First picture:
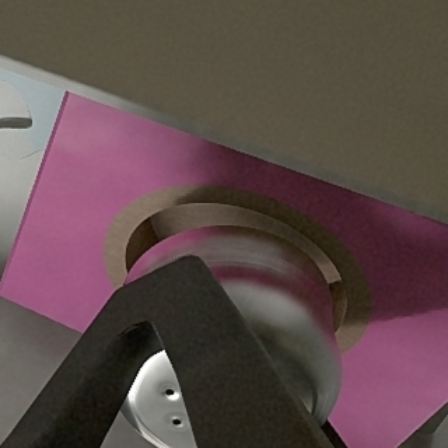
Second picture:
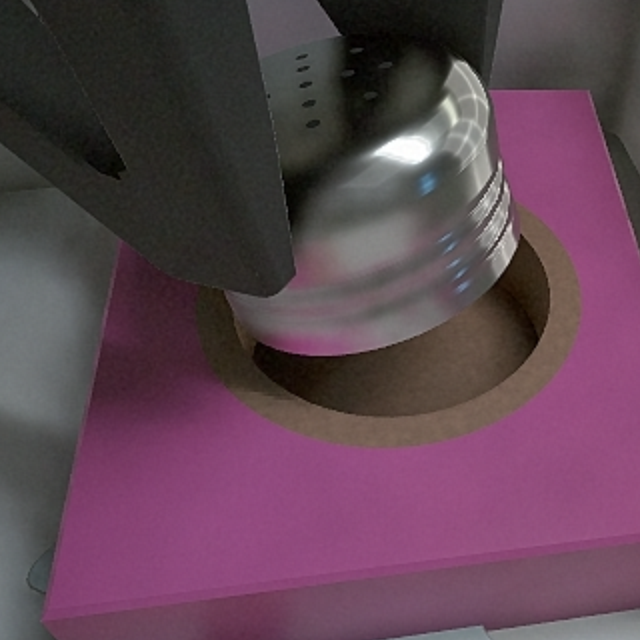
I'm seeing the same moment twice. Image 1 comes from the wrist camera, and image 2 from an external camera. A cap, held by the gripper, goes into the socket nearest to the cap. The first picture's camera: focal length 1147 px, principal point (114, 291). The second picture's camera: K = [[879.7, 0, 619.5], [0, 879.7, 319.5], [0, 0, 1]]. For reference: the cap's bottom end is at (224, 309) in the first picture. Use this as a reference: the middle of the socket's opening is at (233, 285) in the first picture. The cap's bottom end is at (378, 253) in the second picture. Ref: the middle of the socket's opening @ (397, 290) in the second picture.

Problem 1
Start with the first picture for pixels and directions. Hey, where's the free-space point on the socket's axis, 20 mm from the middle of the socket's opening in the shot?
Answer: (199, 381)
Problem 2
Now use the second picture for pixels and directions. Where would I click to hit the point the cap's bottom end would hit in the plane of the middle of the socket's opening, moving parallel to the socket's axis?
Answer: (381, 292)
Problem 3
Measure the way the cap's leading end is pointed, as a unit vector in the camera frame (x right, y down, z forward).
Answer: [0.15, 0.73, 0.67]
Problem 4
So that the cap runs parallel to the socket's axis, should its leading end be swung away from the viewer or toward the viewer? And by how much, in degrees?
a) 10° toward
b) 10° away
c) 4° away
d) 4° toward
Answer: b
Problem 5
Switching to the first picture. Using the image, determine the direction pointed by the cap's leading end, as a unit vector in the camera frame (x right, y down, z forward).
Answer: [0.08, -0.64, 0.77]
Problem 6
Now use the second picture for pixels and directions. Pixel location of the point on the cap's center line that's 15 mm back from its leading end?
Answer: (330, 139)
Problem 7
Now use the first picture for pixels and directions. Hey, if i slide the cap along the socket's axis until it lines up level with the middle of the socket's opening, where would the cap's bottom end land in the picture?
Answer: (235, 278)
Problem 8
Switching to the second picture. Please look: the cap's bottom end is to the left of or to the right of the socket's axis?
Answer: Left
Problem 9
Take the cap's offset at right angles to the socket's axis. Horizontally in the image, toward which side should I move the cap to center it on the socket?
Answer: The right.
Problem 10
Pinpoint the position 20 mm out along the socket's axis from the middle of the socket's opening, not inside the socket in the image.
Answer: (389, 160)
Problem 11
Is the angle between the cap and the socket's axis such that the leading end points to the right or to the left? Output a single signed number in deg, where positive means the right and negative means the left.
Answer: 15
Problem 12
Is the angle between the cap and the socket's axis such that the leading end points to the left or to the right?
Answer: Right
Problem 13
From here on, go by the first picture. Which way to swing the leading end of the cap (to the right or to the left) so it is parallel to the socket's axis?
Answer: Right
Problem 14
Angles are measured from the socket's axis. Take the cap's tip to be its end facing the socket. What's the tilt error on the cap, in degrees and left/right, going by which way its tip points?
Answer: 12° left
